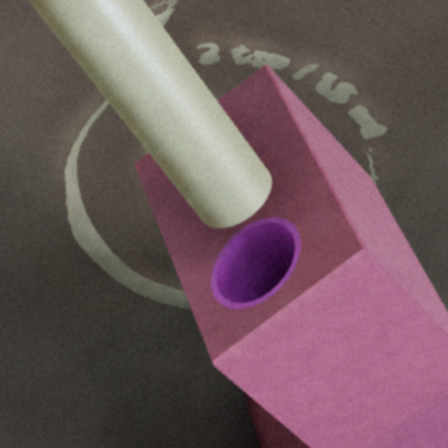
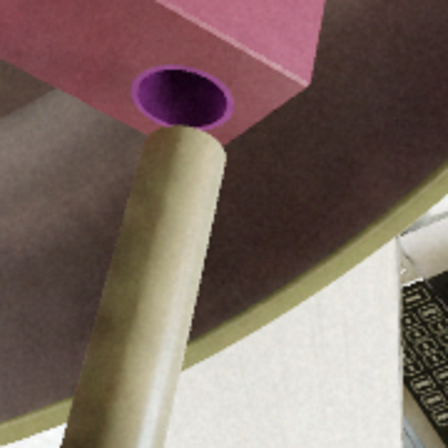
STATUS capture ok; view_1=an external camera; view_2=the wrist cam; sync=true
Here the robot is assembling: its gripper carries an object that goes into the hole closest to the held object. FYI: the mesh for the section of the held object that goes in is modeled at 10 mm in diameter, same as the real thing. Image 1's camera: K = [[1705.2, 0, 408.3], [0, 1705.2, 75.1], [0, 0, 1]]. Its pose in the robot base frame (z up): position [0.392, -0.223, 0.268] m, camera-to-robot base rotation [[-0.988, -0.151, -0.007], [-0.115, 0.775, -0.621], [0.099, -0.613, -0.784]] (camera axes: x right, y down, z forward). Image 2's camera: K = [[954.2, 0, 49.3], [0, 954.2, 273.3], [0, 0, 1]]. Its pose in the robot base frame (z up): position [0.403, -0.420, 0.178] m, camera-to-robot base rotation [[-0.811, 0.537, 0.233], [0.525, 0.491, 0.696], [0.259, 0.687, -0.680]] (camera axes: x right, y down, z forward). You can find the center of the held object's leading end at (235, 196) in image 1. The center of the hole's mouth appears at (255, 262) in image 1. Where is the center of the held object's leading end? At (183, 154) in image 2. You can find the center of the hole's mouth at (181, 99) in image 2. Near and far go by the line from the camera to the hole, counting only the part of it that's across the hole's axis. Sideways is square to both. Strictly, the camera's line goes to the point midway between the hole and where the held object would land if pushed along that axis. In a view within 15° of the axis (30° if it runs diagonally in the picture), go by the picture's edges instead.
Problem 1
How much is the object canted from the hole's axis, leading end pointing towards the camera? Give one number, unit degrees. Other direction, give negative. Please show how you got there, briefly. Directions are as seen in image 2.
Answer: If it were straight, the object would be seen about 56° from end-on
It's seen about 49° from end-on
Its back end leans 56 - 49 = 7° closer to the camera, so its leading end points farther from the camera
So: -7

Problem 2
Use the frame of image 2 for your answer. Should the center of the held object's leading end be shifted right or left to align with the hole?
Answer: Left

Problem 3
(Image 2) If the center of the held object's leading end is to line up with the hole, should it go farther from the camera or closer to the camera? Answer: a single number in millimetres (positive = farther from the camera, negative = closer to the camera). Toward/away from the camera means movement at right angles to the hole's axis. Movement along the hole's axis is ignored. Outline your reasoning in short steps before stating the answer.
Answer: Image 2: leading end at (183, 154), hole at (181, 99)
Image 1: leading end at (235, 196), hole at (255, 262)
Let g be the gap along the axis, d the offset away from image 2's camera, and s the offset to the right in image 2
s ≈ 1.9 mm
In image 2 it looks 6.2 mm out along the axis: 0.8 g + 0.6 d - 0.01 s = 6.2
In image 1 it looks -4.2 mm across the axis (down is positive): 0.99 d - 0.17 s = -4.2
Solving: g = 10.7 mm, d = -3.9 mm
So: +3.9
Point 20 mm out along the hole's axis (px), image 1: (163, 175)
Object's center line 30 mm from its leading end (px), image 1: (105, 25)
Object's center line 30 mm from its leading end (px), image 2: (131, 370)
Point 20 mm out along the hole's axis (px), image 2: (148, 231)
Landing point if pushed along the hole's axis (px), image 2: (200, 84)
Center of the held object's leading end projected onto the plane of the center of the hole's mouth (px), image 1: (282, 242)

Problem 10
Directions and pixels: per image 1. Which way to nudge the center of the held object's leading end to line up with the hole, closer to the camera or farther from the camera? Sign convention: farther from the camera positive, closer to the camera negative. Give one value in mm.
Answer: +1.1

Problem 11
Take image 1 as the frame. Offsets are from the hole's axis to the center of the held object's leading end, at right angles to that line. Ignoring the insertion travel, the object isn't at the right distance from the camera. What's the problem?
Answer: It's too close to the camera.
